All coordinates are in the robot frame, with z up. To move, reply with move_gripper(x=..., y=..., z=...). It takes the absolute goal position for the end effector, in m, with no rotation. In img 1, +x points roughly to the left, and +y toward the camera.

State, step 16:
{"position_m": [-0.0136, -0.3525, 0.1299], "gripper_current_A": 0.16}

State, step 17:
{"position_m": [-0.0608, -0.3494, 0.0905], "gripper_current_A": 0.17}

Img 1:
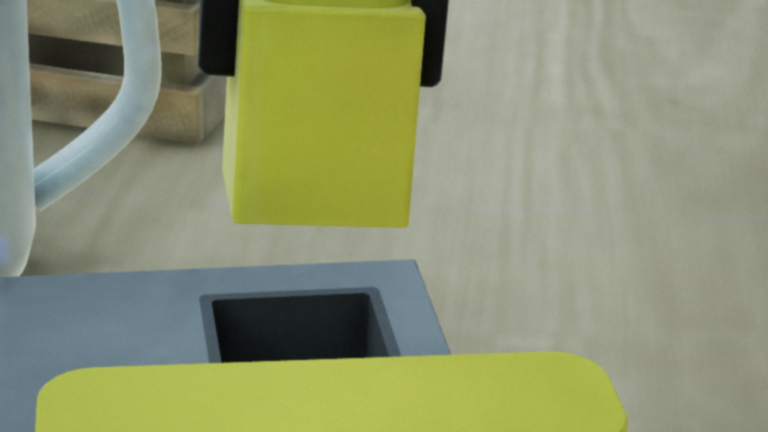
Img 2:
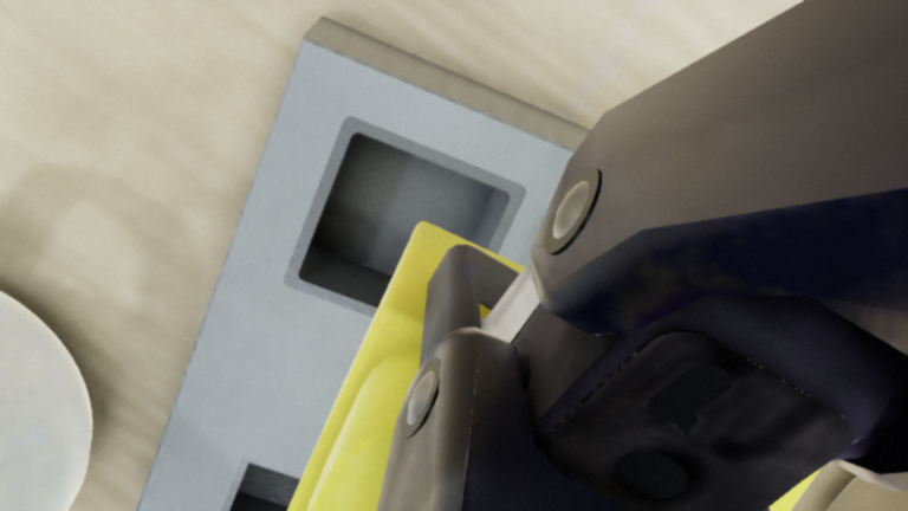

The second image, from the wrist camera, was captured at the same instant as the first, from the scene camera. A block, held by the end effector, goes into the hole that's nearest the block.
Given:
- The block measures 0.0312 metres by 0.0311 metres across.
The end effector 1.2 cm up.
move_gripper(x=-0.0608, y=-0.3494, z=0.1025)
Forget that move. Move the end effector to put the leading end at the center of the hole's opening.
move_gripper(x=-0.0596, y=-0.3616, z=0.0544)
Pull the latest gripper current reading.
0.17 A
